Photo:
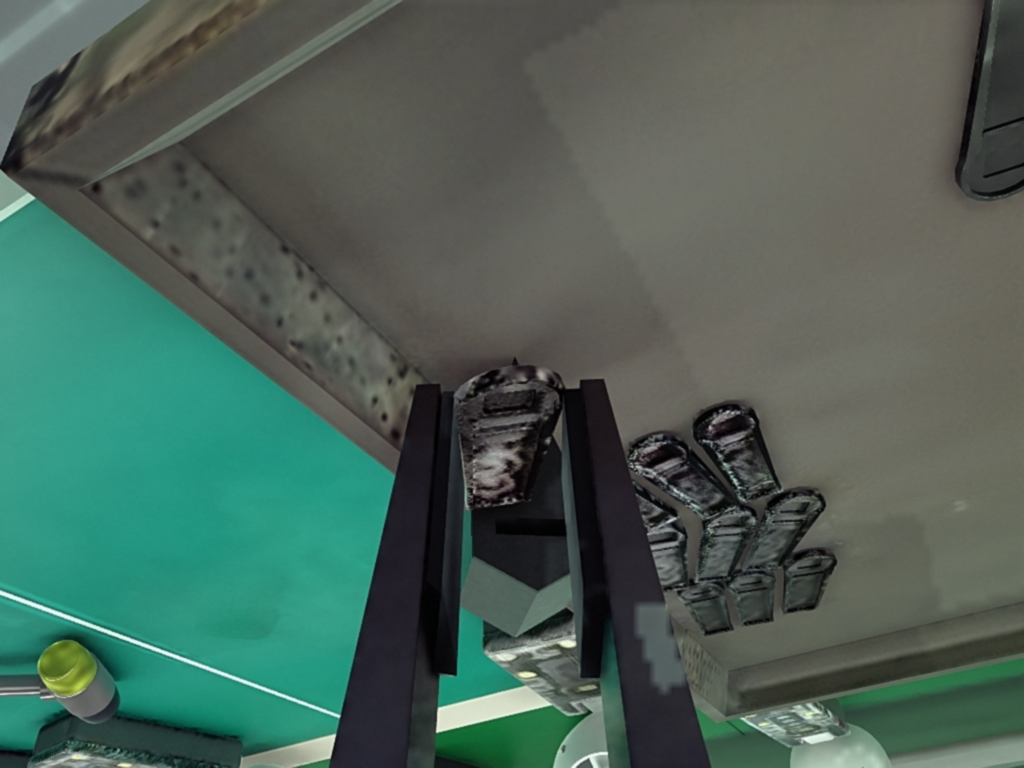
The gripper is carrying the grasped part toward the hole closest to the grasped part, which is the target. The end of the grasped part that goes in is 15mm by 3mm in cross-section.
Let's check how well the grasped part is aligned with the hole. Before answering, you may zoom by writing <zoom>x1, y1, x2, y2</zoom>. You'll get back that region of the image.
<zoom>320, 260, 630, 570</zoom>
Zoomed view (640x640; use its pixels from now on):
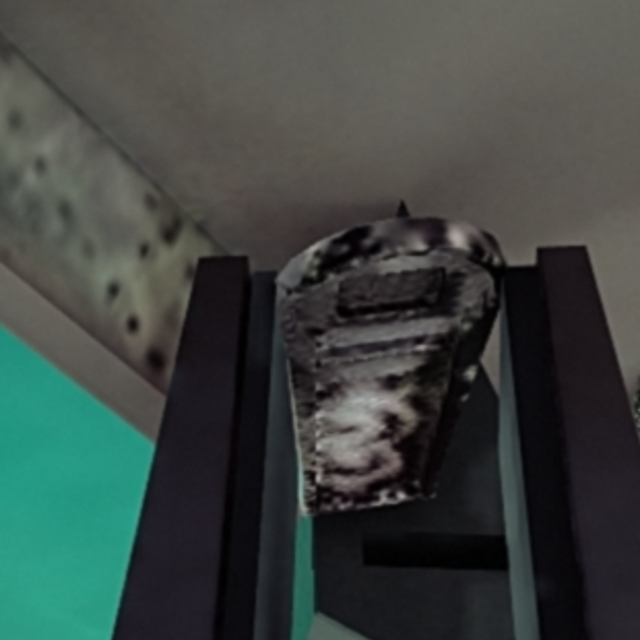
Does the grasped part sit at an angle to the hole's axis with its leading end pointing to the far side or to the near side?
Far side
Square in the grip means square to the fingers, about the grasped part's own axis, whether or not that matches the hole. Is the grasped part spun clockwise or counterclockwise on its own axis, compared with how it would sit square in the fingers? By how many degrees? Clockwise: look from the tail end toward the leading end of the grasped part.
Counterclockwise, 9°
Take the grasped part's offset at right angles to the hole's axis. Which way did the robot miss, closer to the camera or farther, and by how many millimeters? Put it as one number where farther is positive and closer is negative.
+2 mm
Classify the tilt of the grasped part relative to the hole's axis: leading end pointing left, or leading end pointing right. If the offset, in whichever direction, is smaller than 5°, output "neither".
neither
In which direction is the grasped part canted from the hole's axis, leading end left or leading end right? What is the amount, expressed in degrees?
Right, 4°
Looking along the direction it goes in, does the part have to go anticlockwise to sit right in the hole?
No
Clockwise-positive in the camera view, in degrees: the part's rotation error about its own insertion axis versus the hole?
-8°
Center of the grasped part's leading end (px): [366, 495]
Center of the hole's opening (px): [436, 550]
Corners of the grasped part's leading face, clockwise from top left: [298, 492], [430, 472], [435, 497], [302, 518]
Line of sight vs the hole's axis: 32°
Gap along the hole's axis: 2 mm
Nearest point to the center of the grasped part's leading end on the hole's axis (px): [440, 540]
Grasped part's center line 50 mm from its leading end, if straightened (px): [473, 185]
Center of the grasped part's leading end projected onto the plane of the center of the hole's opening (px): [363, 505]
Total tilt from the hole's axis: 13°
